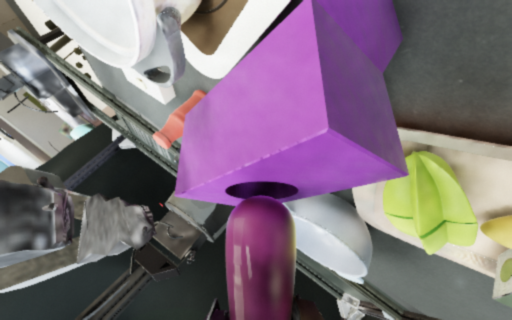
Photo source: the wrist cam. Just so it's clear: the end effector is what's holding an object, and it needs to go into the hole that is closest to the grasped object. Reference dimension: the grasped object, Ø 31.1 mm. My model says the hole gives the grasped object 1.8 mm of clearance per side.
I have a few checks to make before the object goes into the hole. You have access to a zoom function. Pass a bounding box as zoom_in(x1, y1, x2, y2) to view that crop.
zoom_in(120, 110, 330, 320)
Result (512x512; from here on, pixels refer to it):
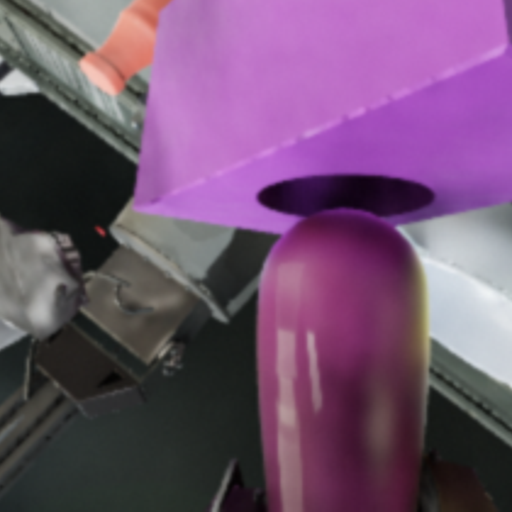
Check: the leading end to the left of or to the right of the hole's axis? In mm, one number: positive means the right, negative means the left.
-0.4
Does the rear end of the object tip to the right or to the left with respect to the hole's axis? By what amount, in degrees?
1° left
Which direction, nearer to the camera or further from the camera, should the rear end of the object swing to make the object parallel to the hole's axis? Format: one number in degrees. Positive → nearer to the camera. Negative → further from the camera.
-5
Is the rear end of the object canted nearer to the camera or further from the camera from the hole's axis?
Nearer
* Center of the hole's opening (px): (345, 200)
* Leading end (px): (343, 212)
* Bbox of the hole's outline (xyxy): [256, 174, 435, 219]
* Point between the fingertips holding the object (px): (342, 490)
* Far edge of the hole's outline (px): (345, 219)
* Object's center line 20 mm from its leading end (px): (343, 319)
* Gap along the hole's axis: 2.1 mm
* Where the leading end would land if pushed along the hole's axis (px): (343, 202)
